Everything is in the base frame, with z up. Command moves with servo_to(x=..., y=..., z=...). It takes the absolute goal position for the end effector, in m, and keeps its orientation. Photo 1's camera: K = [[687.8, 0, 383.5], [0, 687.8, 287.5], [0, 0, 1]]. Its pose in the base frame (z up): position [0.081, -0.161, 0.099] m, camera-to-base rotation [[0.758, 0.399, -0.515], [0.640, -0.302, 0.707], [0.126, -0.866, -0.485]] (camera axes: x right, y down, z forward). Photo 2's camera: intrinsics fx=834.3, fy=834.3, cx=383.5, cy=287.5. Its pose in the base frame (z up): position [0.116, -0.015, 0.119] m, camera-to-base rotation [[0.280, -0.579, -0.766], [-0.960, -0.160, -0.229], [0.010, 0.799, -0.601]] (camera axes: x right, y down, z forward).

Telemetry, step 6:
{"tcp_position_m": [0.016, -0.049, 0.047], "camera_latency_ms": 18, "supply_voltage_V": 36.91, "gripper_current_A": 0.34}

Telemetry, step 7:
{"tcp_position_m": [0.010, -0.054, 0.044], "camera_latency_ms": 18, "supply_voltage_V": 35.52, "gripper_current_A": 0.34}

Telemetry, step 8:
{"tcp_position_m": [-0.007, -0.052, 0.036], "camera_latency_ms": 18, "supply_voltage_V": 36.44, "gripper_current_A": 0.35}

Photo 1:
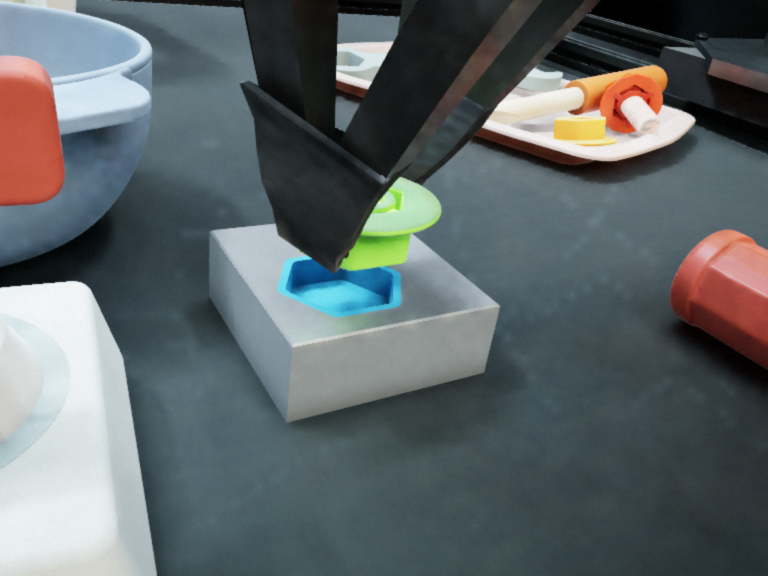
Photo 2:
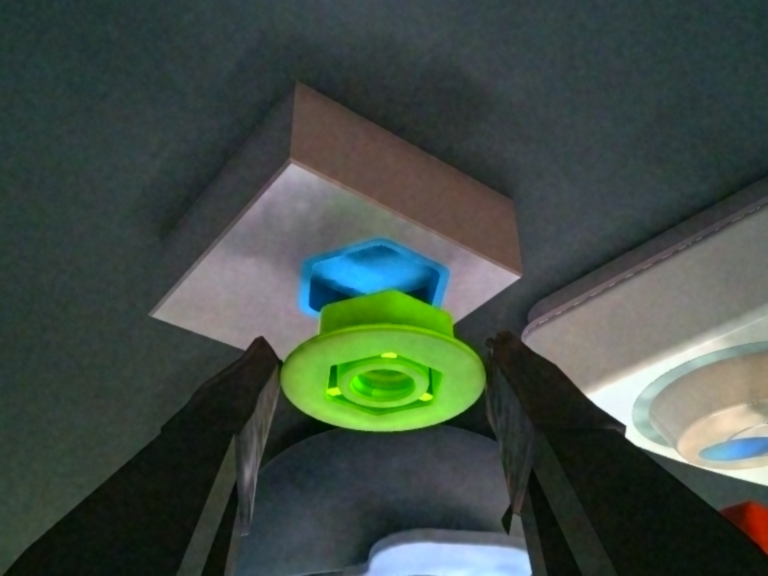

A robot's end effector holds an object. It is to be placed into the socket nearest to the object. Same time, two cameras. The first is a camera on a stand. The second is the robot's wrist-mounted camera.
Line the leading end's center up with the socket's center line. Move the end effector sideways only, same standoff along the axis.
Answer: servo_to(x=-0.010, y=-0.051, z=0.036)
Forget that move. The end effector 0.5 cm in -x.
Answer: servo_to(x=-0.012, y=-0.052, z=0.036)
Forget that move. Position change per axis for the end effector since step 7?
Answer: [-0.017, 0.002, -0.008]
